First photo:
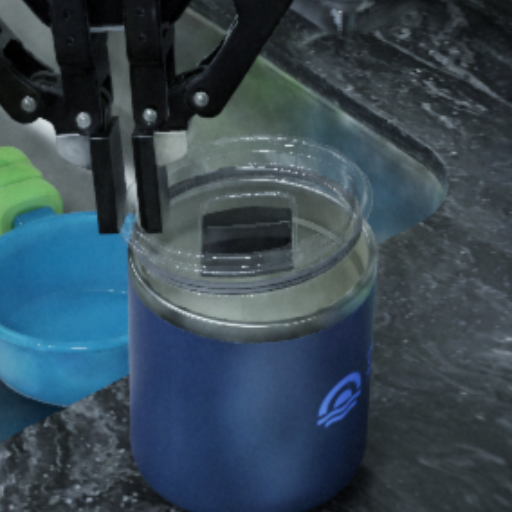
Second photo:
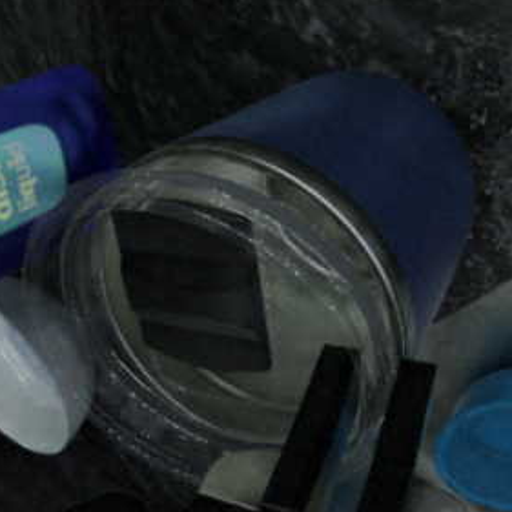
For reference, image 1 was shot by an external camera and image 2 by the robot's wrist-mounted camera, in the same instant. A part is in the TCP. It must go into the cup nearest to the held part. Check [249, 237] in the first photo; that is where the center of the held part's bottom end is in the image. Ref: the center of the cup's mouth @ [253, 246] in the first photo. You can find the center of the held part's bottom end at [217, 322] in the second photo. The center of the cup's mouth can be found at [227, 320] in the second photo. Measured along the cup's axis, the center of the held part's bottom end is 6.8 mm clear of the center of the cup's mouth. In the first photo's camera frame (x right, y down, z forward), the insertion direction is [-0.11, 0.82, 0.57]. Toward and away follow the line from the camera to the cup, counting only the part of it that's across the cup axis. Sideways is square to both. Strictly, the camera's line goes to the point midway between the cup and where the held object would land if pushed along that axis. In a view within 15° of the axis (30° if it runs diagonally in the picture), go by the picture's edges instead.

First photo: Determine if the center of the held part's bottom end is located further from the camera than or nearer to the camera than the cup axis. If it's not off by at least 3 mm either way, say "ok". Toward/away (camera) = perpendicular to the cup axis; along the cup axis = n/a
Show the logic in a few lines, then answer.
The first photo: leading end at [249, 237], cup at [253, 246]
The second photo: leading end at [217, 322], cup at [227, 320]
Let g be the gap along the axis, d the offset away from the first photo's camera, and s the offset to the right in the first photo
s ≈ -1.7 mm
In the first photo it looks 3.1 mm out along the axis: 0.79 g + 0.61 d = 3.1
In the second photo it looks -1.1 mm across the axis (right is positive): 0.65 d - 0.76 s = -1.1
Solving: g = 6.8 mm, d = -3.7 mm
Answer: nearer

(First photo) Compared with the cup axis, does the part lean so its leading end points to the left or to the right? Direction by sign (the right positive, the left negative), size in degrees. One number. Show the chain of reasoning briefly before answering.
Leading end at [249, 237]
10 mm back along its center line: [246, 214]
If it were straight, that would be at [249, 215]
The difference has a component of 2.9 px to the left
At about 2.84 px/mm, that's 2.9 / 2.84 = 1.0 mm
Its rear end leans asin(1.0 / 10) = 6° that way, so its leading end points to the right
Answer: +6

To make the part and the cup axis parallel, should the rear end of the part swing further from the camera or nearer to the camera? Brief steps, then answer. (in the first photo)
If it were straight, the part would be seen about 52° from end-on
It's seen about 58° from end-on
Its rear end leans 58 - 52 = 6° further from the camera, so its leading end points nearer to the camera
Answer: nearer
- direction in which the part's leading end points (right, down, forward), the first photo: [0.00, 0.86, 0.50]
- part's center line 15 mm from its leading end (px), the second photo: [187, 363]
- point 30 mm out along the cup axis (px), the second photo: [153, 388]
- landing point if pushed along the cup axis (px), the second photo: [231, 308]
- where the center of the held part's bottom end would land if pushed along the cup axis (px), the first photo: [248, 252]

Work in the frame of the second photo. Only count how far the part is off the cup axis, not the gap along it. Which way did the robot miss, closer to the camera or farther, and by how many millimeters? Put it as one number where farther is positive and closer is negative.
-3.9 mm

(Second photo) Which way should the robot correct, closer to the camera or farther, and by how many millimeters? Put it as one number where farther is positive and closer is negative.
+3.9 mm
